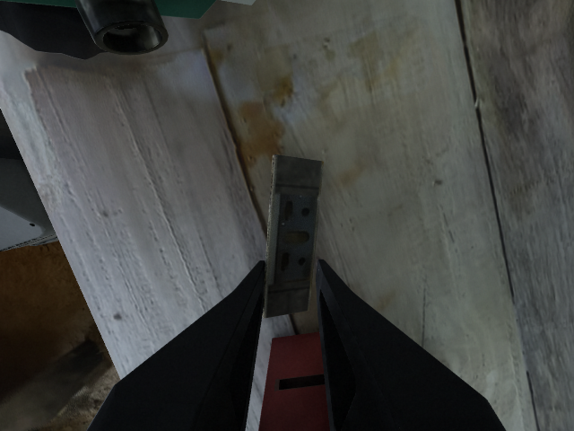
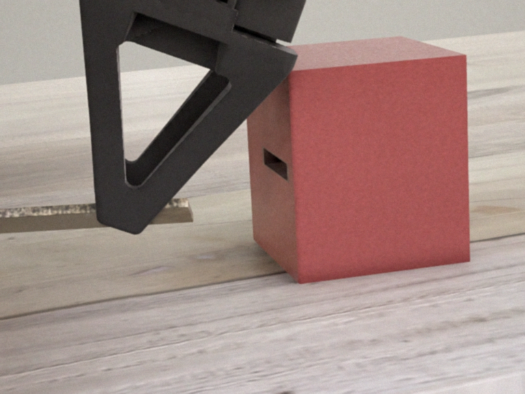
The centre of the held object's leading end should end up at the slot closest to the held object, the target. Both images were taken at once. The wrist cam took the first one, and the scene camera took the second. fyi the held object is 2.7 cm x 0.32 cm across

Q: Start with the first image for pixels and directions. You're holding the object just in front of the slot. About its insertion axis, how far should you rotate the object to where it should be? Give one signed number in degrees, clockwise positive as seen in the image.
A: +25°
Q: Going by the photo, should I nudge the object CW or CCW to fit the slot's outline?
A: Nudge it 25° CW.
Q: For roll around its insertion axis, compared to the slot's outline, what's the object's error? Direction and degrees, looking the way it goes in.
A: Counterclockwise 25°
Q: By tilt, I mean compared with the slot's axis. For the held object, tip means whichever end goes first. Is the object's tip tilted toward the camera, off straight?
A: No.
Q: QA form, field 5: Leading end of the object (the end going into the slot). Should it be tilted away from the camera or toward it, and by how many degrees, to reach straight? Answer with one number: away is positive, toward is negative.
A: -2°
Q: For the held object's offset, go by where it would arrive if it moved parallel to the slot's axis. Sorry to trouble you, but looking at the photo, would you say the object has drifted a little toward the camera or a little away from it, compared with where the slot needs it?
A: away
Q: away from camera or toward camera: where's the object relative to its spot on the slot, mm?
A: away from camera, 11.8 mm
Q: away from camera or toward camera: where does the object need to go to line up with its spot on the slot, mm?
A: toward camera, 11.8 mm
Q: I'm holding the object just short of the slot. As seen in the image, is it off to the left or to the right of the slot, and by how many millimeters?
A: To the left, 4.6 mm
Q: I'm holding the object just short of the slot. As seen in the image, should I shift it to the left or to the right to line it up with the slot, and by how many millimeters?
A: To the right, 4.6 mm
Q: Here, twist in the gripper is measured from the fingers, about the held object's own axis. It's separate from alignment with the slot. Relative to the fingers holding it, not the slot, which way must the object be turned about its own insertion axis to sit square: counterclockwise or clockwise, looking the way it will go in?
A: Clockwise
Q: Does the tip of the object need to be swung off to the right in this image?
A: Yes.
